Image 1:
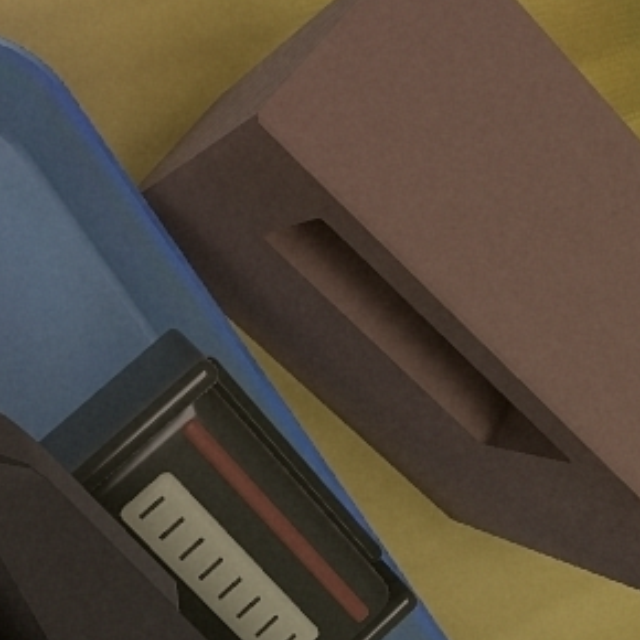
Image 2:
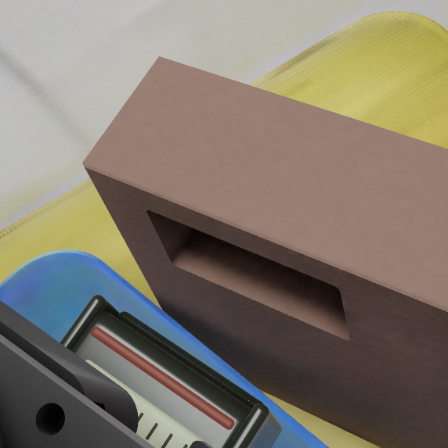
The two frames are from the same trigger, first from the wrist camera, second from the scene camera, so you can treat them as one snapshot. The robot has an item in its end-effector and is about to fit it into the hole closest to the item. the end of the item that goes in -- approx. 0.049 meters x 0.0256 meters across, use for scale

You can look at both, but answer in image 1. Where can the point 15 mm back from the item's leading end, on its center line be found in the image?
[224, 526]
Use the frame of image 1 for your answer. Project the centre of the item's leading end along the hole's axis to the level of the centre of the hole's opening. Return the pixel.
[398, 336]
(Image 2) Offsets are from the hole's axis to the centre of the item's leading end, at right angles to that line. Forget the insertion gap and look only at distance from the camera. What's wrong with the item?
Too far from the camera.
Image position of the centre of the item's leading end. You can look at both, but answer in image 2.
[193, 356]
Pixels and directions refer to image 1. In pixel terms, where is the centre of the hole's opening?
[411, 345]
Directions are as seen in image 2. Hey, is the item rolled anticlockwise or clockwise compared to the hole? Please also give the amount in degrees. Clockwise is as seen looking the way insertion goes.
6° clockwise
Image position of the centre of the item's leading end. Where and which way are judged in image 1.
[301, 456]
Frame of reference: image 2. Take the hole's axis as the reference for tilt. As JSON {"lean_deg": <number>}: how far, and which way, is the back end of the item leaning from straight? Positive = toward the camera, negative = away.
{"lean_deg": -10}
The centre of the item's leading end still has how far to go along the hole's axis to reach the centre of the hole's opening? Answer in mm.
23.4 mm
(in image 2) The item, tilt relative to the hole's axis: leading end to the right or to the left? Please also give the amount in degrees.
3° right
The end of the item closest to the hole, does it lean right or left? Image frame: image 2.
It leans right.
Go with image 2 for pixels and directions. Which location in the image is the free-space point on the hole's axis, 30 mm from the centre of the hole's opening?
[184, 382]
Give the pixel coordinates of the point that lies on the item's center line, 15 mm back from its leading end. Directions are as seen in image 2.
[156, 411]
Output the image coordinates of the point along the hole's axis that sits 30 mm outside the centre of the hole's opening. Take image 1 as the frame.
[285, 502]
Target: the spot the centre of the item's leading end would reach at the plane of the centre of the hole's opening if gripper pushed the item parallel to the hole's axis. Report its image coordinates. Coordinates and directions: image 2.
[241, 274]
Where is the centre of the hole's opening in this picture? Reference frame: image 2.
[247, 275]
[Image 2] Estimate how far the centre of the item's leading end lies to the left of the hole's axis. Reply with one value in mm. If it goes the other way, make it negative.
1.4
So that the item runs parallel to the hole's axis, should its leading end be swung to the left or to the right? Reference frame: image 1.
Left
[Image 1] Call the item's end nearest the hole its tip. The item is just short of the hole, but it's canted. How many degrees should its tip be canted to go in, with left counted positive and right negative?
+9°
